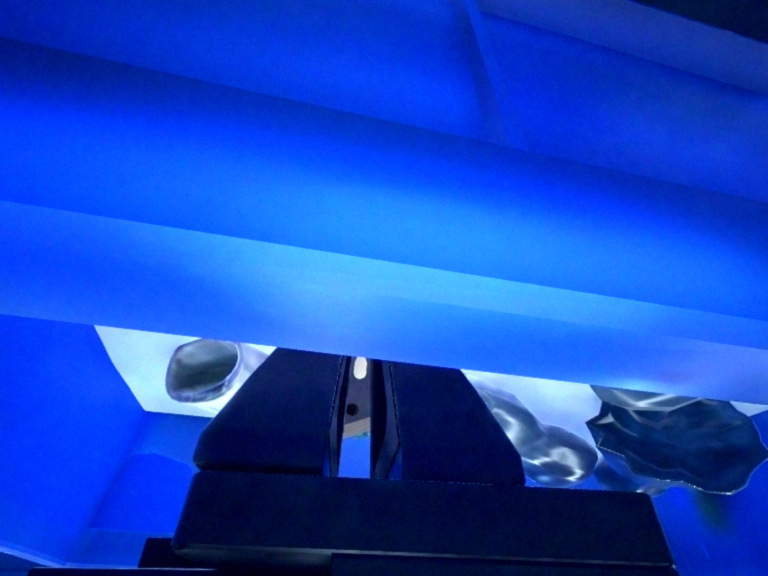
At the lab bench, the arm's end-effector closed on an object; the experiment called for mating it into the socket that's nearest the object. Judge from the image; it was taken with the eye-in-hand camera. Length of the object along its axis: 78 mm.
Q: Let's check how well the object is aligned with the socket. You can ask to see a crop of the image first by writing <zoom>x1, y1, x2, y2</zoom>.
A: <zoom>310, 350, 410, 450</zoom>
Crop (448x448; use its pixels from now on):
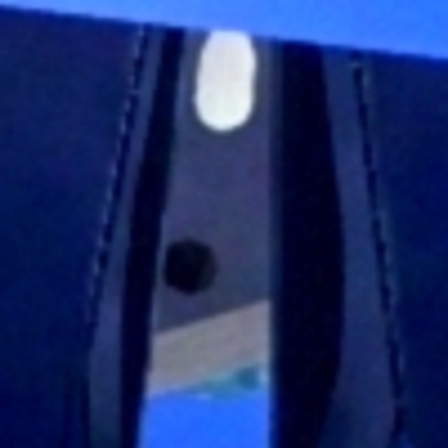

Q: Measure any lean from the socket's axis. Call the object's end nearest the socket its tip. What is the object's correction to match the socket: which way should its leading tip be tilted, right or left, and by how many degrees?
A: Left, 7 degrees

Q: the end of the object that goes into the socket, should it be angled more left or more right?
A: left

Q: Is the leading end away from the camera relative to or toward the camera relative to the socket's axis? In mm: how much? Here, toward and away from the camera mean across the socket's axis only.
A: away, 1.5 mm

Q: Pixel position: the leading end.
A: (222, 121)

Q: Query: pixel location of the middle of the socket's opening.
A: (189, 266)

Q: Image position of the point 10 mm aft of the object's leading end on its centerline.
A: (227, 61)

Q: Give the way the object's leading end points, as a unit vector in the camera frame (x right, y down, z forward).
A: [-0.09, 0.66, 0.75]

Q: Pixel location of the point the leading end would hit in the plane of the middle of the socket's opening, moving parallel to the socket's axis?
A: (180, 247)

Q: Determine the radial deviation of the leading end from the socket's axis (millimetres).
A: 2.1 mm
